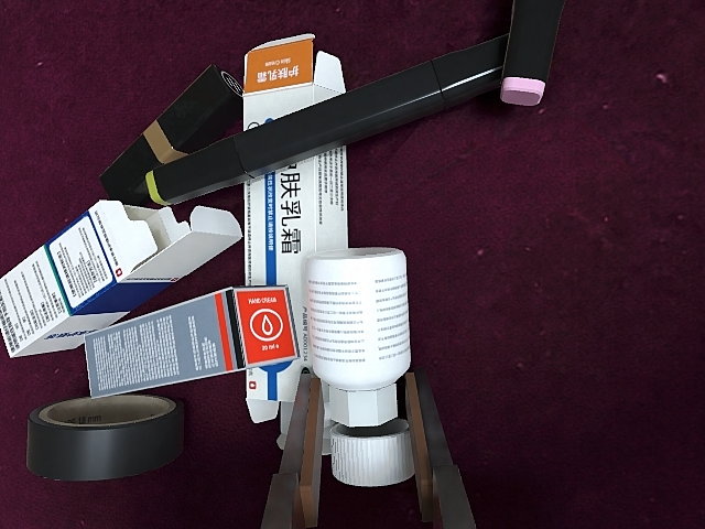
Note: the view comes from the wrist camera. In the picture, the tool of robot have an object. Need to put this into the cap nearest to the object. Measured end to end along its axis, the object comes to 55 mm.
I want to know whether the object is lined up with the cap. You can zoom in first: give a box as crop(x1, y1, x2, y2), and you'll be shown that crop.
crop(140, 200, 420, 480)
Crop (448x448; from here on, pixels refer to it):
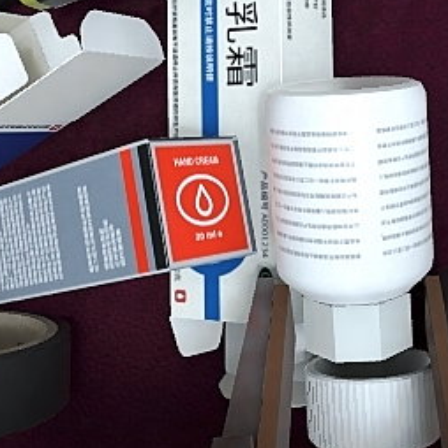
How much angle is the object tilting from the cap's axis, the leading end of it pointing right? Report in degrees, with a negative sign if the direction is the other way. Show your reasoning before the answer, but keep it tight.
Leading end at (359, 340)
50 mm back along its center line: (345, 109)
If it were straight, that would be at (345, 107)
The difference has a component of 0.2 px right
At about 4.72 px/mm, that's 0.2 / 4.72 = 0.0 mm
Its back end leans asin(0.0 / 50) = 0° that way
So: 0
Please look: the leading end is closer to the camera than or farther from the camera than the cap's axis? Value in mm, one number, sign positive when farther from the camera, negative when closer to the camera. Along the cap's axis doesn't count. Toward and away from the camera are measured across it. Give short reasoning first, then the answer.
Leading end at (359, 340), cap at (372, 362)
Gap along the axis ≈ 5.4 mm
Pushed straight in, it lands at (360, 365)
Its miss has a component of 2.6 px closer to the camera
Scale that way ≈ 1.19 px/mm
Offset = 2.6 / 1.19 = 2.2 mm
So: -2.2
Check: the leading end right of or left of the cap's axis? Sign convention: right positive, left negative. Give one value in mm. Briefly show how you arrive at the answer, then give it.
Leading end at (359, 340), cap at (372, 362)
Gap along the axis ≈ 5.4 mm
Pushed straight in, it lands at (360, 365)
Its miss has a component of 11.3 px left
Scale that way ≈ 4.66 px/mm
Offset = 11.3 / 4.66 = 2.4 mm
So: -2.4
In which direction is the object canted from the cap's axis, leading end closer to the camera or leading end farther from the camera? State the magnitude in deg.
Farther, 9°
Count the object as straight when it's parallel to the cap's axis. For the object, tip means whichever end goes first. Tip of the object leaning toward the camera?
No
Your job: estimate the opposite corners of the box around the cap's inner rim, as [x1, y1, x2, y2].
[313, 348, 430, 378]
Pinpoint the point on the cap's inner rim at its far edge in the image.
(370, 348)
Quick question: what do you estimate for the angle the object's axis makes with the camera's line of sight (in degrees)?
68°
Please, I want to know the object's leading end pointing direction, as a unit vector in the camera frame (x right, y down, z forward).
[0.06, 0.99, 0.11]
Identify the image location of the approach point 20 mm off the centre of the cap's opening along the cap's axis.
(366, 269)
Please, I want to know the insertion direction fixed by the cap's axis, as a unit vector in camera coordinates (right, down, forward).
[0.06, 1.00, -0.05]
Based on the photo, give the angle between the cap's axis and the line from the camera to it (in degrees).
76°
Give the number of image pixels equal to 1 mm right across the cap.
4.6
